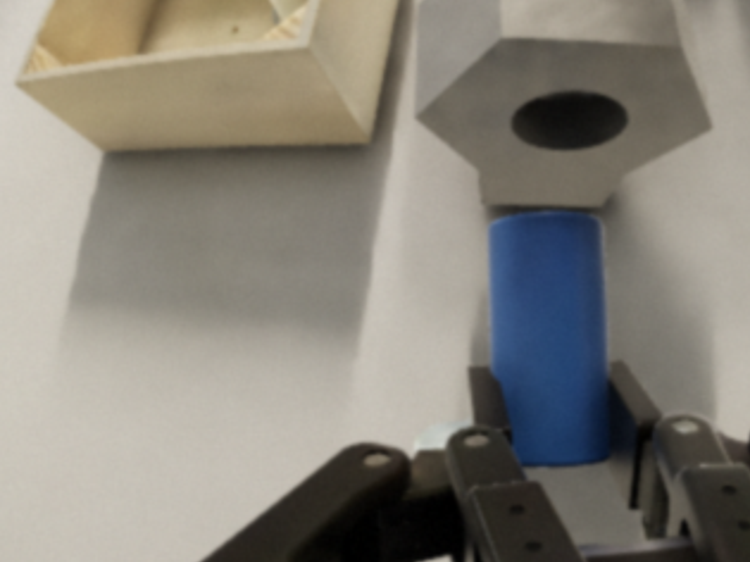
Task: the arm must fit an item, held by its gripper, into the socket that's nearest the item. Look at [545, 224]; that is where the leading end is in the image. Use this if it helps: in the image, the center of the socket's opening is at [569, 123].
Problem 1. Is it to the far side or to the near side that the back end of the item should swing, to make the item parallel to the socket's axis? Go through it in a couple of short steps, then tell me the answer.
If it were straight, the item would be seen about 69° from end-on
It's seen about 77° from end-on
Its back end leans 77 - 69 = 8° to the far side, so its leading end points to the near side
Final answer: Near side

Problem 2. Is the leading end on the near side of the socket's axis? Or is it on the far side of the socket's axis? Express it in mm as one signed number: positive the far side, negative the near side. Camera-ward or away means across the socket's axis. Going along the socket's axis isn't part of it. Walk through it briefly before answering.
Leading end at [545, 224], socket at [569, 123]
Gap along the axis ≈ 27.2 mm
Pushed straight in, it lands at [540, 127]
Its miss has a component of 3.0 px to the far side
Scale that way ≈ 1.89 px/mm
Offset = 3.0 / 1.89 = 1.6 mm
Final answer: +1.6

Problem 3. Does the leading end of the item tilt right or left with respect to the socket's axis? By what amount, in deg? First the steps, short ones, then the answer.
Leading end at [545, 224]
50 mm back along its center line: [550, 429]
If it were straight, that would be at [550, 429]
The difference has a component of 0.1 px left
At about 4.26 px/mm, that's 0.1 / 4.26 = 0.0 mm
Its back end leans asin(0.0 / 50) = 0° that way
Final answer: 0 degrees
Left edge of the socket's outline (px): [510, 126]
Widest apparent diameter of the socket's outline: 117 px
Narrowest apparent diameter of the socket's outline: 58 px
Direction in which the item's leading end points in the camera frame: [-0.01, -0.99, 0.16]
